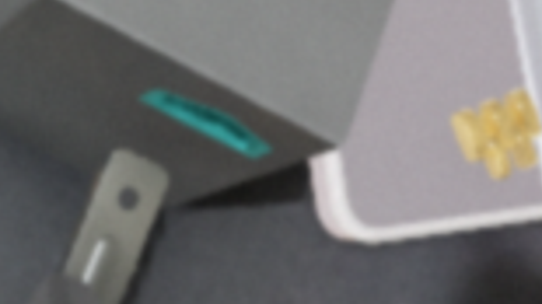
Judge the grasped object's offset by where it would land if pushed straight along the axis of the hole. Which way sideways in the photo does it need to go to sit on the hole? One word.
right
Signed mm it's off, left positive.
4.8 mm
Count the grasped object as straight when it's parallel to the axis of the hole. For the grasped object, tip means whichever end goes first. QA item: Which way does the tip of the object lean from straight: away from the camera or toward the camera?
The tip leans 8° toward the camera.
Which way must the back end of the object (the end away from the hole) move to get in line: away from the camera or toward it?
Toward it
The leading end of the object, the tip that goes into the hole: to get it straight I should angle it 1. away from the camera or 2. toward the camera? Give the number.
1
